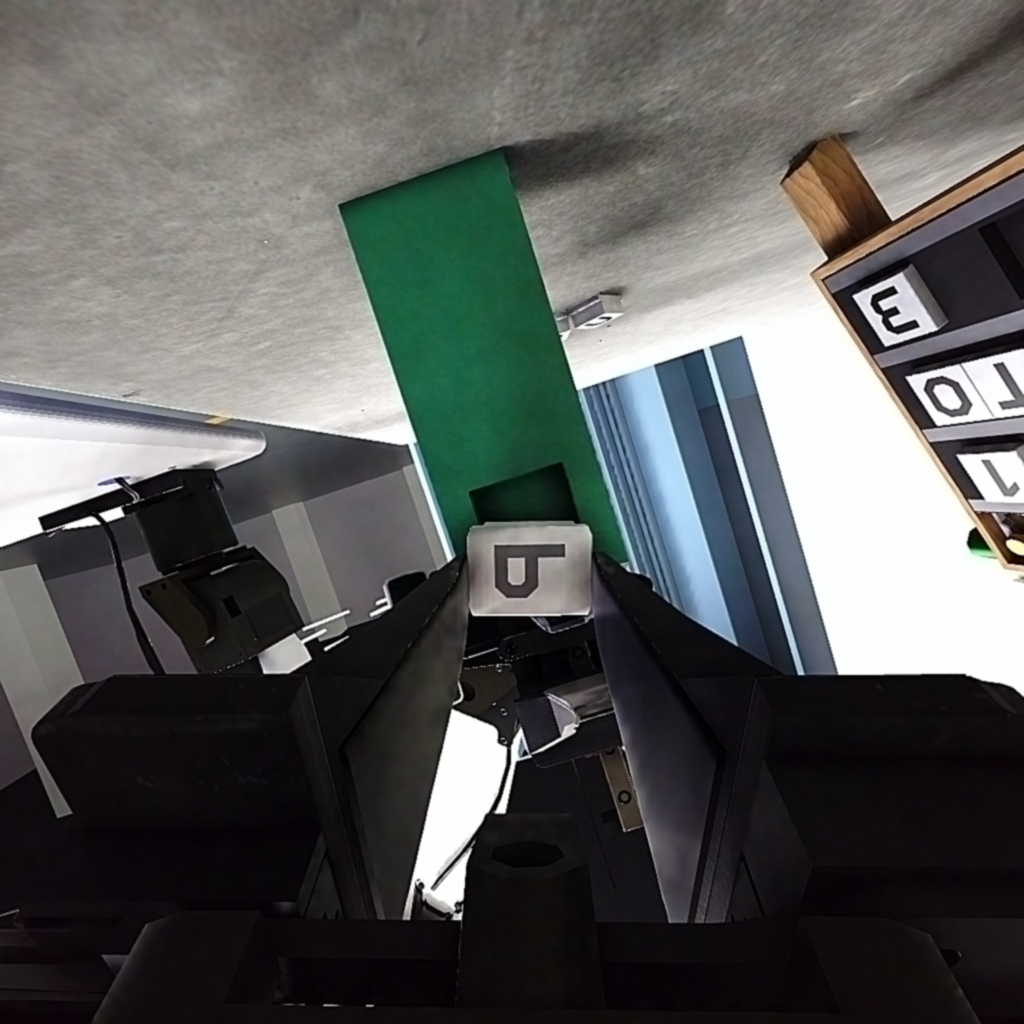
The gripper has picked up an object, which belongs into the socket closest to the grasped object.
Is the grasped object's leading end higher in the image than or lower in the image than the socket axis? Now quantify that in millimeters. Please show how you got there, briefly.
Leading end at (529, 563), socket at (529, 521)
Gap along the axis ≈ 3.8 mm
Pushed straight in, it lands at (529, 560)
Its miss has a component of 38.7 px down in the image
Scale that way ≈ 3.72 px/mm
Offset = 38.7 / 3.72 = 10.4 mm
Final answer: lower, 10.4 mm
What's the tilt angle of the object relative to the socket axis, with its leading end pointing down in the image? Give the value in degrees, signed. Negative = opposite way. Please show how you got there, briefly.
Leading end at (529, 563)
10 mm back along its center line: (529, 570)
If it were straight, that would be at (530, 570)
The difference has a component of 0.1 px up in the image
At about 4.07 px/mm, that's 0.1 / 4.07 = 0.0 mm
Its rear end leans asin(0.0 / 10) = 0° that way
Final answer: 0
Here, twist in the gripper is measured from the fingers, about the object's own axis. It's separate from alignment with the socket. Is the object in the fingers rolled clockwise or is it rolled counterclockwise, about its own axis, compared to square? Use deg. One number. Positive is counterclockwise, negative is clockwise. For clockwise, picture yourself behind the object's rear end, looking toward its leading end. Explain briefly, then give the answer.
Across its leading end, its midline runs from (485, 563) to (574, 562)
Square in the fingers, that would run from (485, 563) to (574, 562)
So it's rolled about 0°
Final answer: 0
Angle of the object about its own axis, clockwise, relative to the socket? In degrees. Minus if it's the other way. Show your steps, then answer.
Across its leading end, its midline runs from (485, 563) to (574, 562)
Matched to the socket, that would run from (487, 576) to (572, 549)
So it's rolled about 17° clockwise
Final answer: +17
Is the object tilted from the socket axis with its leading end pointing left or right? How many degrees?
right, 1 degree
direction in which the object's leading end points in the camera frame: [0.03, -0.09, 1.00]
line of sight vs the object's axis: 10 degrees
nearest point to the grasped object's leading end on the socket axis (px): (529, 523)
